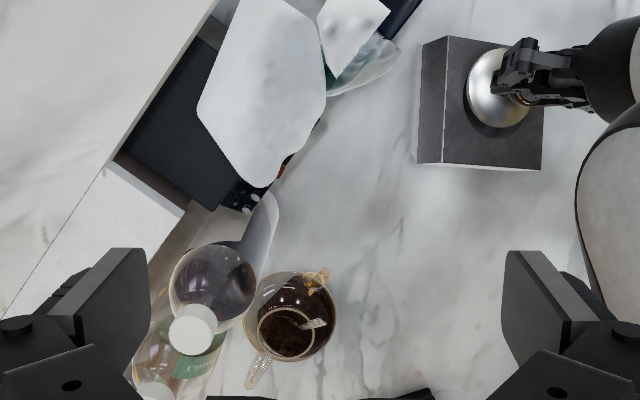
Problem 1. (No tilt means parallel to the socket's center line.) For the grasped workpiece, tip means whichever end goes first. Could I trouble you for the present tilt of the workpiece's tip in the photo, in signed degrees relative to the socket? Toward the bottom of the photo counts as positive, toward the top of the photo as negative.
-3°
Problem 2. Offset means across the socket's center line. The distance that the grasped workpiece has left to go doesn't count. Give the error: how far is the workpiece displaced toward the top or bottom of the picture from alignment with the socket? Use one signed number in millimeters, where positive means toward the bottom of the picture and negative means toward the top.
-8 mm
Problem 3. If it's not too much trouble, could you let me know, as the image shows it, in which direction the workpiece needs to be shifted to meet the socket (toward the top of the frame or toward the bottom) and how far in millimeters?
Toward the bottom of the frame, 8 mm
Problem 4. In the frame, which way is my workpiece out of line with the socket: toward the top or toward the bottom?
top
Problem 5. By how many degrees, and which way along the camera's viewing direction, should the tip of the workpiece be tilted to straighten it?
6° toward the camera
